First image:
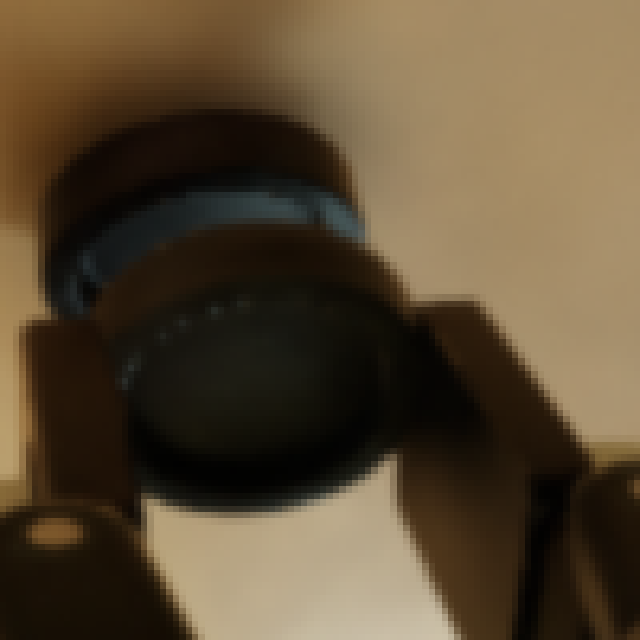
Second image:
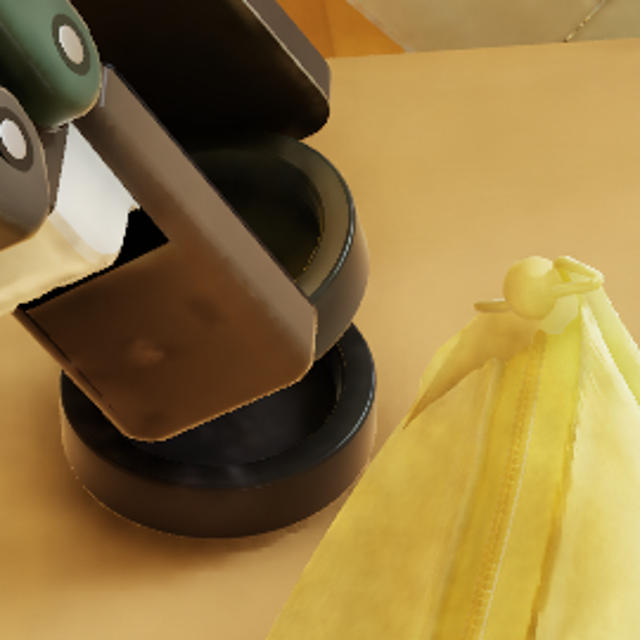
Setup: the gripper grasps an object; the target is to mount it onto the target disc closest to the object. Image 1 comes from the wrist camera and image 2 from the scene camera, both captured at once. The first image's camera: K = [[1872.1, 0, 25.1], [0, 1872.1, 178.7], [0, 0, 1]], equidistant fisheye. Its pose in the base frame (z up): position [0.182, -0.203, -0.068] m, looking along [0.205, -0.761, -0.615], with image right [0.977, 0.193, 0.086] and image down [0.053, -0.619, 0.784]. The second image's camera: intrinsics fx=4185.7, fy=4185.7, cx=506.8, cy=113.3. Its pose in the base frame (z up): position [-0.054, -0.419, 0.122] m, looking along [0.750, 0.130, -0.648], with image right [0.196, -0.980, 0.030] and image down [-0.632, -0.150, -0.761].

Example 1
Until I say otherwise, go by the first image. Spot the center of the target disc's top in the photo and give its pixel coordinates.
(205, 272)
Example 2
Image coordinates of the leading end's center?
(247, 346)
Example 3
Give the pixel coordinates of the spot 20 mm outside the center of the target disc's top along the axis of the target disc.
(237, 455)
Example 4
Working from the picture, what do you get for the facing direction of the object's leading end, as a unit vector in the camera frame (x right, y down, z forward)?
[-0.03, -0.63, 0.77]
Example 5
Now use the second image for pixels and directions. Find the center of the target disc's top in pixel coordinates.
(218, 375)
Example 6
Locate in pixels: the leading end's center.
(214, 291)
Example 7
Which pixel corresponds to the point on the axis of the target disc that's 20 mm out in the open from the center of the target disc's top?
(215, 225)
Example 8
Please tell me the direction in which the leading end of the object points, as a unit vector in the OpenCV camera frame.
[0.19, 0.71, 0.68]
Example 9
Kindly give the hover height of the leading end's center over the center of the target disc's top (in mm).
8.9 mm
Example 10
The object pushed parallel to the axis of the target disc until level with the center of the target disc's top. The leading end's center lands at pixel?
(216, 357)
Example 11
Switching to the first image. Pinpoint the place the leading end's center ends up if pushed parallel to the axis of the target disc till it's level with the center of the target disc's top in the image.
(233, 268)
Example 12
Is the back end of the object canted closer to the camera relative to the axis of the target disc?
Yes
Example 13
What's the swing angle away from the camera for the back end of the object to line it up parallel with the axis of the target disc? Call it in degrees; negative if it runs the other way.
13
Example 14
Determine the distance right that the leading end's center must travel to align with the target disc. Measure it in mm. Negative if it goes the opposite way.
-2.6
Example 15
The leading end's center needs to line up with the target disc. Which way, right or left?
Left
